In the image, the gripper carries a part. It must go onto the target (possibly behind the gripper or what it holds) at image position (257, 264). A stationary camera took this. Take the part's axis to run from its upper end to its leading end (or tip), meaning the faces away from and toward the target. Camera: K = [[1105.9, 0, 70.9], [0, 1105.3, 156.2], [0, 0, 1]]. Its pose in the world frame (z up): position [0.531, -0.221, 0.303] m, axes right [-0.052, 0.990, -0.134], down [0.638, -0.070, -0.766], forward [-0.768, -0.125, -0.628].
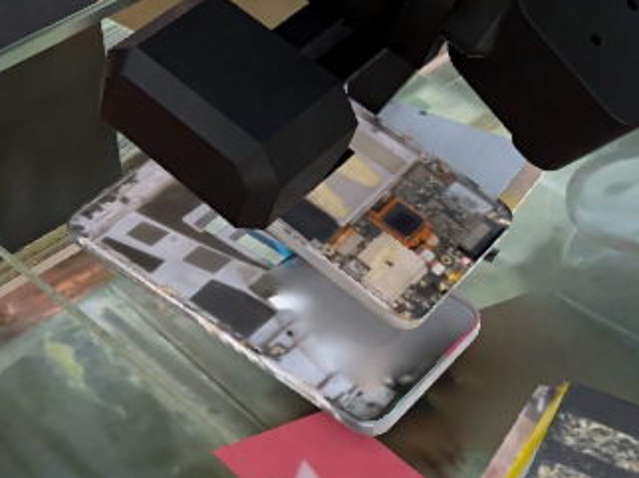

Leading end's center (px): (300, 160)
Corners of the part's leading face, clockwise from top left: (98, 101), (215, 18), (514, 224), (407, 339)
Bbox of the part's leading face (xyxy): [98, 18, 514, 339]
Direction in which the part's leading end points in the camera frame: [-0.07, 0.64, 0.77]
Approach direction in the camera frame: [0.13, 0.77, 0.63]
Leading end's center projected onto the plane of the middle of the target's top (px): (300, 223)
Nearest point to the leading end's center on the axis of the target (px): (255, 202)

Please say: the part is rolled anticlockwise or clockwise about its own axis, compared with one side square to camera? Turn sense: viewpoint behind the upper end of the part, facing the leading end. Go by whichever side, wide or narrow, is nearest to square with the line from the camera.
Clockwise

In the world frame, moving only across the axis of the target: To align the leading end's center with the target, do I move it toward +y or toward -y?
-y

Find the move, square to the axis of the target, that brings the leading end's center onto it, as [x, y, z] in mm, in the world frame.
[20.7, -17.9, 0.0]

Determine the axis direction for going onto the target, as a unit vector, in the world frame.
[0.00, 0.00, -1.00]

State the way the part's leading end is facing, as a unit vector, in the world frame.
[-0.18, -0.21, -0.96]

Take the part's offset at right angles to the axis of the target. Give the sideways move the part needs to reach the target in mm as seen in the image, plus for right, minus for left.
-16.3 mm

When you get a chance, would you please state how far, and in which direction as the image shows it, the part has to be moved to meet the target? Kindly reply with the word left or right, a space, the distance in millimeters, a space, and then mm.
left 16.3 mm

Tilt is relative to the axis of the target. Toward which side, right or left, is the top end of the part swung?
right

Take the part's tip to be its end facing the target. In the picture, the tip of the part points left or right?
left

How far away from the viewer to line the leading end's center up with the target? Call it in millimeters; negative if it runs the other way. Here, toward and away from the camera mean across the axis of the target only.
-22.0

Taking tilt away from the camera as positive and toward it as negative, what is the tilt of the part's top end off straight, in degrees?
-9°

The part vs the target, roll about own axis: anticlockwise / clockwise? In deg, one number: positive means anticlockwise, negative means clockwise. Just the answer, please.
2

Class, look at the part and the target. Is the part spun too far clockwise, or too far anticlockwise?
anticlockwise
